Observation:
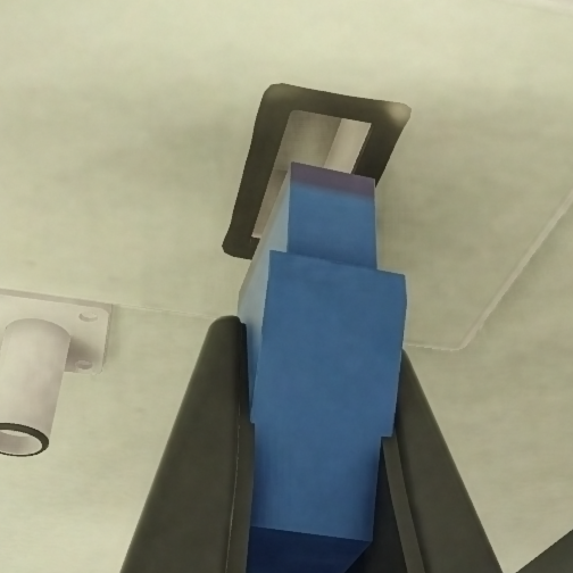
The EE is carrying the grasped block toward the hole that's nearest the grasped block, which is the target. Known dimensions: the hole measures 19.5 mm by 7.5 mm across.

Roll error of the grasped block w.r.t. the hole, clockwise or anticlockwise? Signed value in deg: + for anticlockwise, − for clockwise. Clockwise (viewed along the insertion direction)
-2
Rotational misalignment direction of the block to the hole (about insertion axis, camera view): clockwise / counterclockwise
clockwise
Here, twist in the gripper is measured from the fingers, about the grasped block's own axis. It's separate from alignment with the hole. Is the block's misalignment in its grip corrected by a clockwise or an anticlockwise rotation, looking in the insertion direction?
Anticlockwise
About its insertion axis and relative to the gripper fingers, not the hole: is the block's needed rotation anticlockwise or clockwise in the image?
anticlockwise
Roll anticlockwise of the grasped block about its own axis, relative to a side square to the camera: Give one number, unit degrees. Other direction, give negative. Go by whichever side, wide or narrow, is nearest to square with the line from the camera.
-14
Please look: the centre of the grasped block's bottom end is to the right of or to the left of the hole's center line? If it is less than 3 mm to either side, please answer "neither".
neither
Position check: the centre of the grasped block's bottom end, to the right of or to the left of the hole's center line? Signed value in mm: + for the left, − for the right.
0.4
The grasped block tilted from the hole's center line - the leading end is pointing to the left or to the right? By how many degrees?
1° right
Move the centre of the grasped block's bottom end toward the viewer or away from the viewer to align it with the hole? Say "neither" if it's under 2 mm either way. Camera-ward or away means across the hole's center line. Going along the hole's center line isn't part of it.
Away
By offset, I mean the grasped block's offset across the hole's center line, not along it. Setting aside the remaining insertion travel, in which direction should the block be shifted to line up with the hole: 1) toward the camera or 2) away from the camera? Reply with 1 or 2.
2
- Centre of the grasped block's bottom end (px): x=301, y=240
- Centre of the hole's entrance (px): x=306, y=188
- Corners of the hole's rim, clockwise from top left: x=291, y=108, x=376, y=123, x=319, y=255, x=247, y=244
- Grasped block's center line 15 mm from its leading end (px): x=294, y=406
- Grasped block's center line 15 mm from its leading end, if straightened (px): x=298, y=405
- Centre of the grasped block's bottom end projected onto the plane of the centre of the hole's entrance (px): x=302, y=158
